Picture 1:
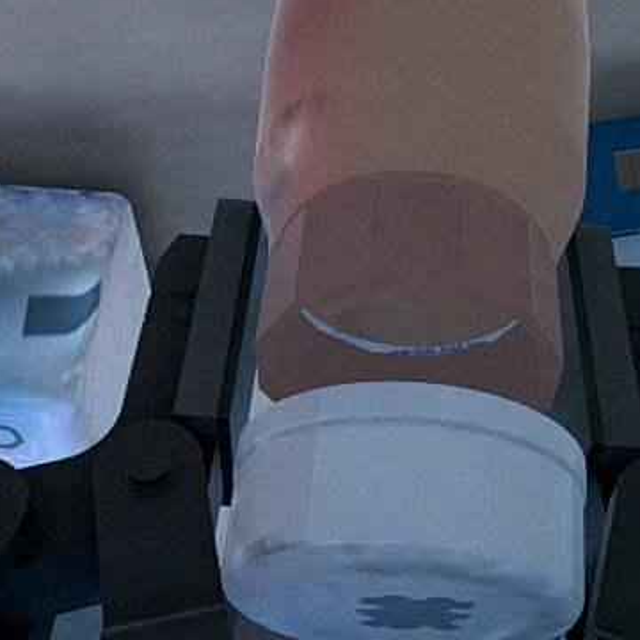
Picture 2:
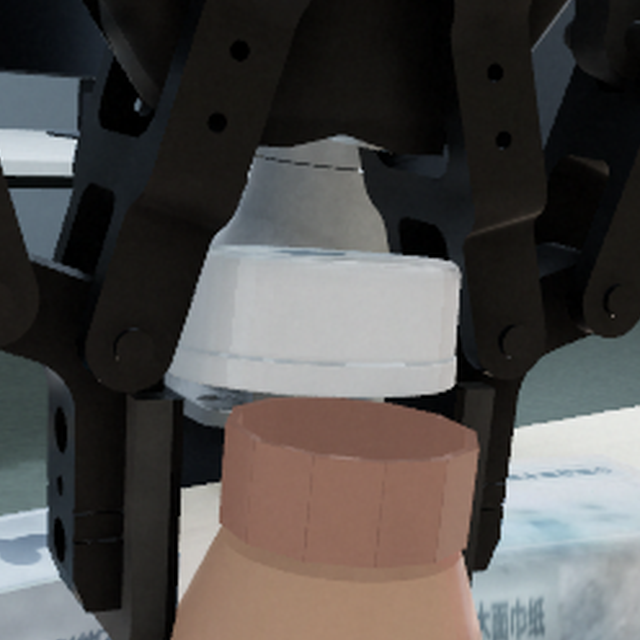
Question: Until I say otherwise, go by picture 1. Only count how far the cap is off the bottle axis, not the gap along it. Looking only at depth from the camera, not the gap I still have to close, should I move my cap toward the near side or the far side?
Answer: Toward the near side.
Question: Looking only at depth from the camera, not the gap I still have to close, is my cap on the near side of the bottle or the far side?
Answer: It's on the far side.
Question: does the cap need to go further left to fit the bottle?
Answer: yes
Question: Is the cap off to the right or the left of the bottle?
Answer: It's off to the right.
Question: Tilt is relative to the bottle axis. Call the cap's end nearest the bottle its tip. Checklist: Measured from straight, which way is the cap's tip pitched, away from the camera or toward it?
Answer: The tip is pitched 5° toward the camera.
